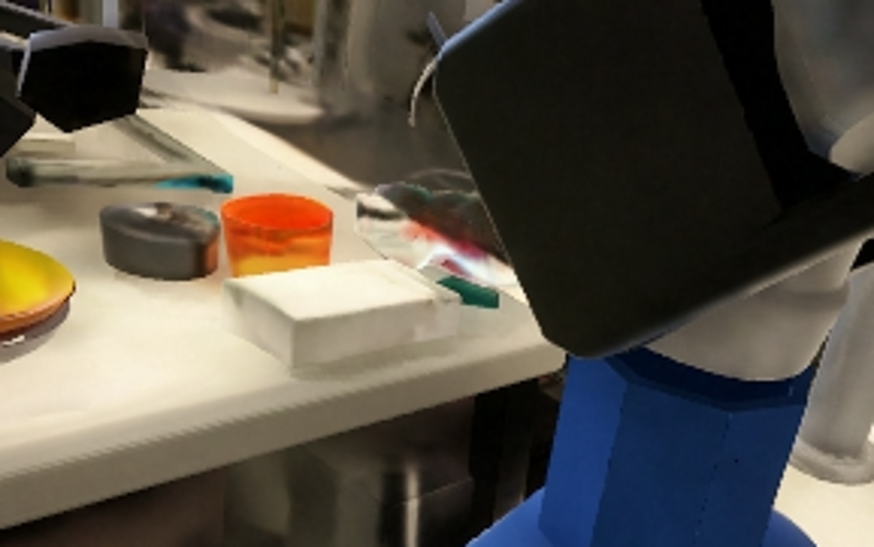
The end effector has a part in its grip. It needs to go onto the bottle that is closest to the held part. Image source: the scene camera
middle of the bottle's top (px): x=702, y=351
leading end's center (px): x=677, y=288
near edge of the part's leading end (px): x=655, y=354
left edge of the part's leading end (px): x=528, y=215
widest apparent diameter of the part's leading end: 318 px
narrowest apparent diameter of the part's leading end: 119 px
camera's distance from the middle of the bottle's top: 7.8 cm
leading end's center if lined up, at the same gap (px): x=712, y=314
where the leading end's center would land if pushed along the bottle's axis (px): x=668, y=325
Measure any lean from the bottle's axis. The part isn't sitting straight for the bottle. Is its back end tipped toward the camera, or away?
Toward
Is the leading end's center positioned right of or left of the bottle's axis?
left
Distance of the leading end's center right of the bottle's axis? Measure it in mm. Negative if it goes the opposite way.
-3.2
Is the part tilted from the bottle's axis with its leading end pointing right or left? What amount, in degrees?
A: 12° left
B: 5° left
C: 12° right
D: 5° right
A
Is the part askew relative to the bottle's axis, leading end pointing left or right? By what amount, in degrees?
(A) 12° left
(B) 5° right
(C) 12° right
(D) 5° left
A
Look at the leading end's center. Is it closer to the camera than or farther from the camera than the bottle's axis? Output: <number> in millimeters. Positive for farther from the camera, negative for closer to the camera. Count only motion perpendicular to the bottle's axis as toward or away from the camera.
3.6
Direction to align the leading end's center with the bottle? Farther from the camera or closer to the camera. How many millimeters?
3.6 mm closer
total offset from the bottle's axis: 4.8 mm
